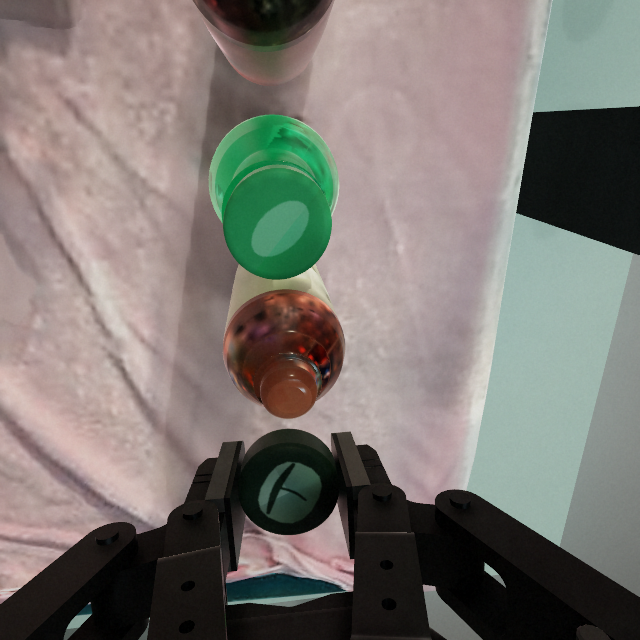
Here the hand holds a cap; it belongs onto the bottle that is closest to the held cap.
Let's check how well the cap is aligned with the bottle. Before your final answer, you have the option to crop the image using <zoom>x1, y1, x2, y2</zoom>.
<zoom>150, 300, 430, 580</zoom>
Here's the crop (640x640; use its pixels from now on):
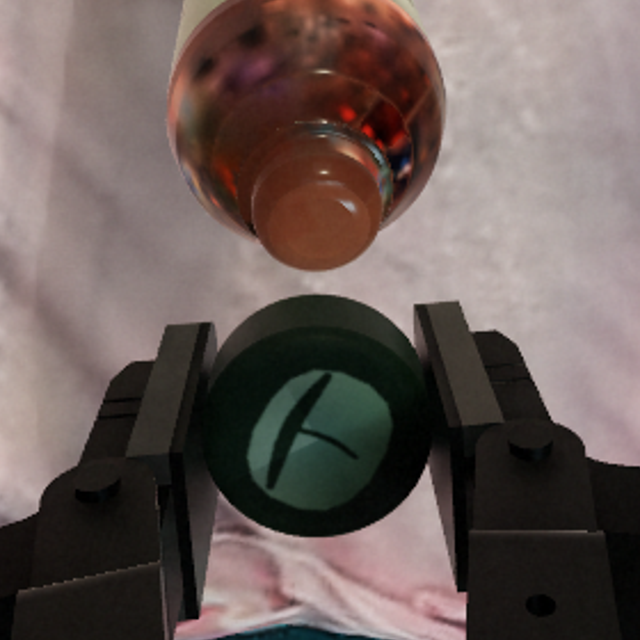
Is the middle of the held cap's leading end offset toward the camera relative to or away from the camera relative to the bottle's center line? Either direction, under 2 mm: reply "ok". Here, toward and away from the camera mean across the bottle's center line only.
Toward
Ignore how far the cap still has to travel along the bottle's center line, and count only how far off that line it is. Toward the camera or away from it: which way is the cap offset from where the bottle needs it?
Toward
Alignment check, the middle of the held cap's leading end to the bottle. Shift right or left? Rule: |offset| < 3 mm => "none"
none
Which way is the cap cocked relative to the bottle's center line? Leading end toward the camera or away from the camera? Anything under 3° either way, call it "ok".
Away
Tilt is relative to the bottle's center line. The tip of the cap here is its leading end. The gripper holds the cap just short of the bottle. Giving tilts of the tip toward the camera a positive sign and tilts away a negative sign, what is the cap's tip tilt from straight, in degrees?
-16°
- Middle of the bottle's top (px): (319, 228)
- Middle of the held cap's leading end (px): (318, 387)
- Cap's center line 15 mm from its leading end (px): (321, 439)
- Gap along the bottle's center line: 52.9 mm
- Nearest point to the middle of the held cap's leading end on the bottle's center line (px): (336, 426)
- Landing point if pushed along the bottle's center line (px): (306, 196)
